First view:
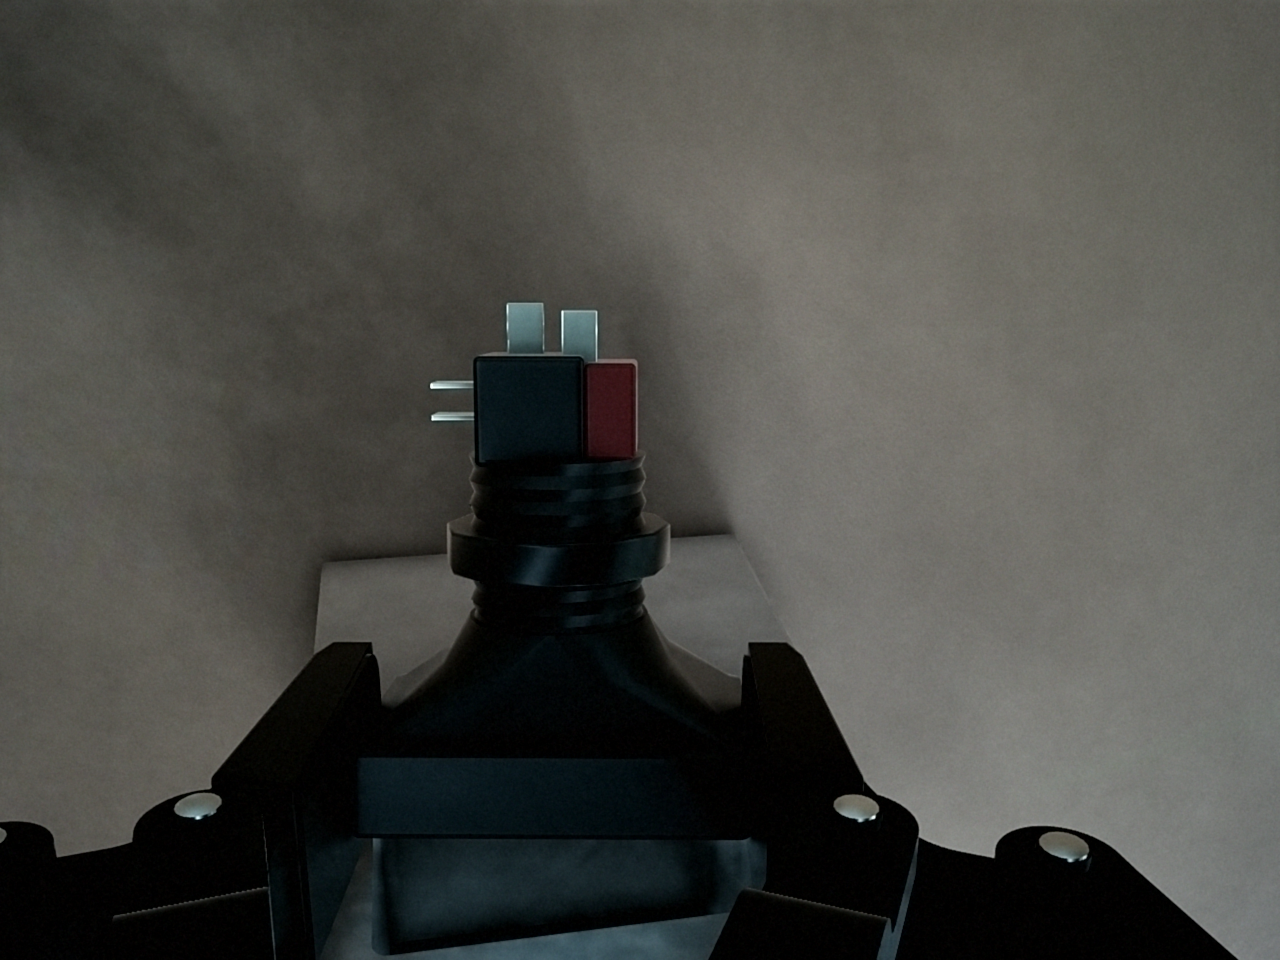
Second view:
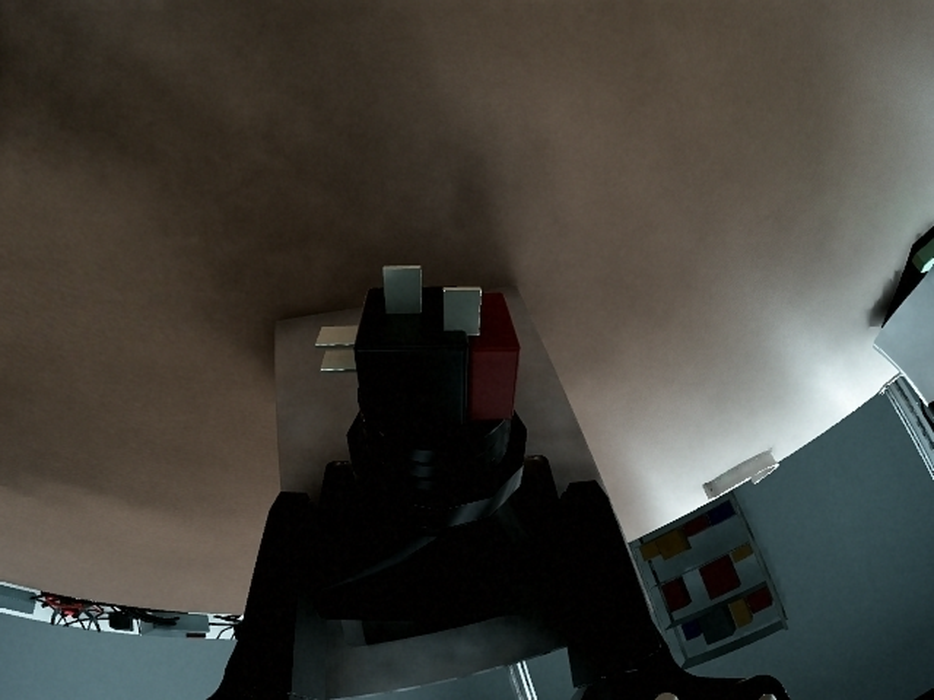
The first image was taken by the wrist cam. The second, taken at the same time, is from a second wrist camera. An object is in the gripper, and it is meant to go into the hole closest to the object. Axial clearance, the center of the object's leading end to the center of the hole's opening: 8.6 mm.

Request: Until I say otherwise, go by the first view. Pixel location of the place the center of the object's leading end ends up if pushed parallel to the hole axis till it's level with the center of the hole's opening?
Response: (561, 835)
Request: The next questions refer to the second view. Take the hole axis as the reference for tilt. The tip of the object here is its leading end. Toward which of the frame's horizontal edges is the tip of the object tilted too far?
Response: Toward the bottom edge
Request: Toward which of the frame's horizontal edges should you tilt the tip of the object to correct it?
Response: Toward the top edge
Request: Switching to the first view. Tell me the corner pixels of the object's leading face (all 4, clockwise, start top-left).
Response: (401, 741), (738, 743), (757, 843), (342, 840)
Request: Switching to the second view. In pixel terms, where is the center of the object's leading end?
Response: (440, 549)
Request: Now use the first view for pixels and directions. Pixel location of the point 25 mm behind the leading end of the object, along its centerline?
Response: (559, 606)
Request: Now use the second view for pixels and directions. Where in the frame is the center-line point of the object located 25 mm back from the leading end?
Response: (438, 478)
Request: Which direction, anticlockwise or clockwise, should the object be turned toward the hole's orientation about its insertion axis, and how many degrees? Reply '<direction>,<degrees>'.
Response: anticlockwise,11
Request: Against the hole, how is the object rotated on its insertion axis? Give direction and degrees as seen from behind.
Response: Clockwise 11°
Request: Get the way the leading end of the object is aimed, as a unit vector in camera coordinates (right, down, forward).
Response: [-0.03, 0.83, 0.56]
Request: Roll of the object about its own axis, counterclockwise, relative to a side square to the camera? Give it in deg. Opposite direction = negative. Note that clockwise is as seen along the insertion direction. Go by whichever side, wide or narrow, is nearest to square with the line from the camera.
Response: 1
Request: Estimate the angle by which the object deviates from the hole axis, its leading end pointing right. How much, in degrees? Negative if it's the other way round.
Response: 3
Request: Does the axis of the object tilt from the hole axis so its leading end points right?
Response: yes
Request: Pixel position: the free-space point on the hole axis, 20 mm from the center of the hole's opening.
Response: (442, 535)
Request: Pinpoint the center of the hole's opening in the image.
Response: (440, 555)
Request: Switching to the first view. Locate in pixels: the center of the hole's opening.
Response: (562, 833)
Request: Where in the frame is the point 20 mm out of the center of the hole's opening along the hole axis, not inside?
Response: (561, 716)
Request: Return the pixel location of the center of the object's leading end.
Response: (560, 786)
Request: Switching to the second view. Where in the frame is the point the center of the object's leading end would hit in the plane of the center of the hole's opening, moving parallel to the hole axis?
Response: (439, 557)
